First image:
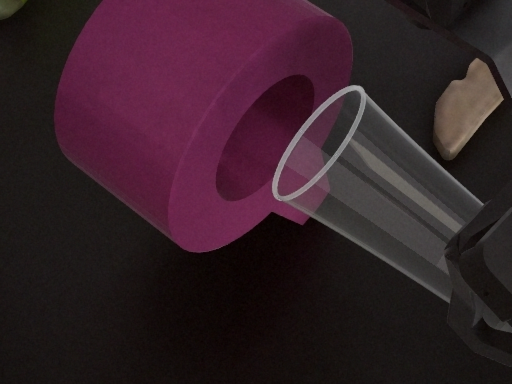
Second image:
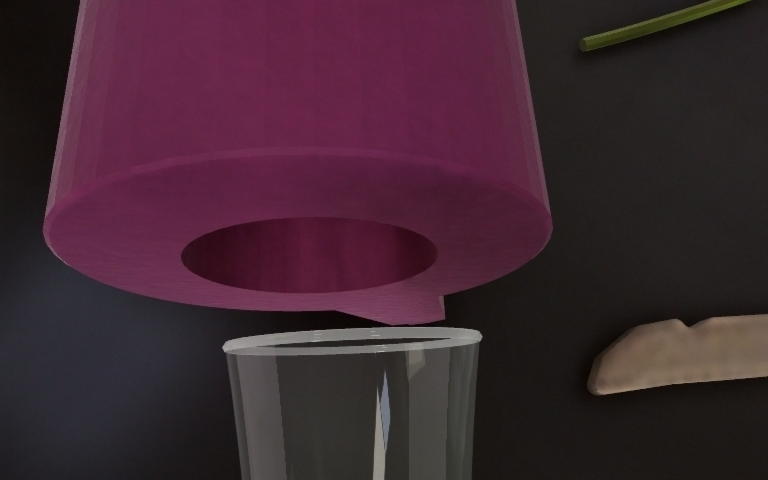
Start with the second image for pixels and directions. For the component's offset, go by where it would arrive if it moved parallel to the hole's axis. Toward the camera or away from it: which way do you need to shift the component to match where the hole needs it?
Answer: Away
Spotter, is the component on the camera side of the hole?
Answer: Yes
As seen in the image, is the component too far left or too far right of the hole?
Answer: Too far right
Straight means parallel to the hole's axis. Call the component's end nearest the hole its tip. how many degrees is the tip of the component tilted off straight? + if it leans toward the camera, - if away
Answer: +5.0°
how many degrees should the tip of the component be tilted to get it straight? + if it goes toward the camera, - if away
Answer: -5.0°
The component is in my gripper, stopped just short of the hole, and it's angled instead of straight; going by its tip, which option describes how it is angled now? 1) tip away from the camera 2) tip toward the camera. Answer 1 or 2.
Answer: 2
